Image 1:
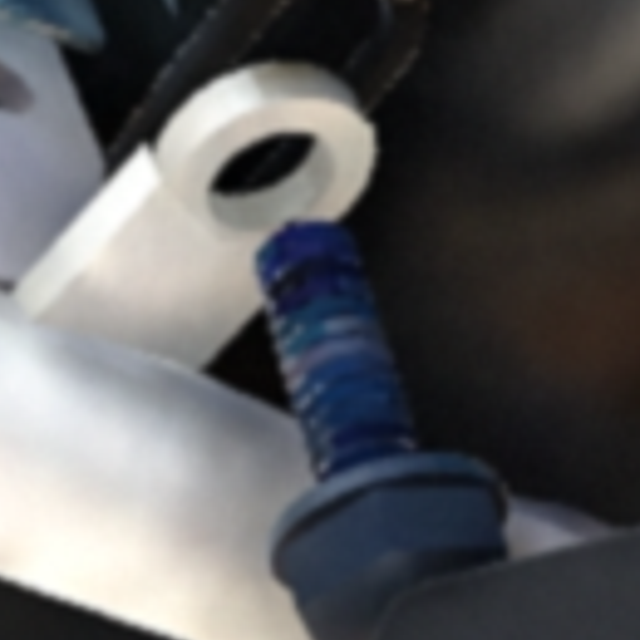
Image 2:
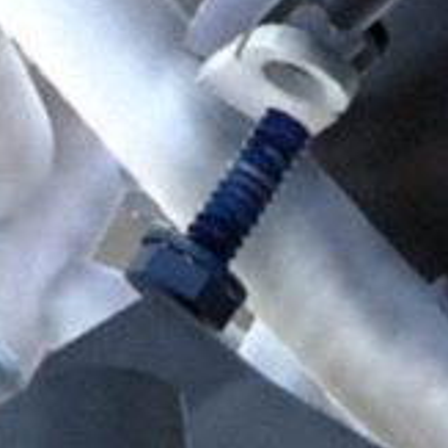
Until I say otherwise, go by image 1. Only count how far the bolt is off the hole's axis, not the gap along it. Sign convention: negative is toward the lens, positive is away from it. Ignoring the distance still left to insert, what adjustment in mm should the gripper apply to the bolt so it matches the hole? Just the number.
-2.2
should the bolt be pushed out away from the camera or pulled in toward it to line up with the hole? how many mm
pulled in toward the camera, 2.2 mm
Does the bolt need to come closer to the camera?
Yes.
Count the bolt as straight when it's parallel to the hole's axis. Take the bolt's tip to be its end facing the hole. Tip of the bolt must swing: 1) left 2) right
1
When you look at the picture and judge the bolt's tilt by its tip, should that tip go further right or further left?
The tip should go further left.
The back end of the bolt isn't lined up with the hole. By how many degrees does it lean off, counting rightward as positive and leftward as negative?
-8°
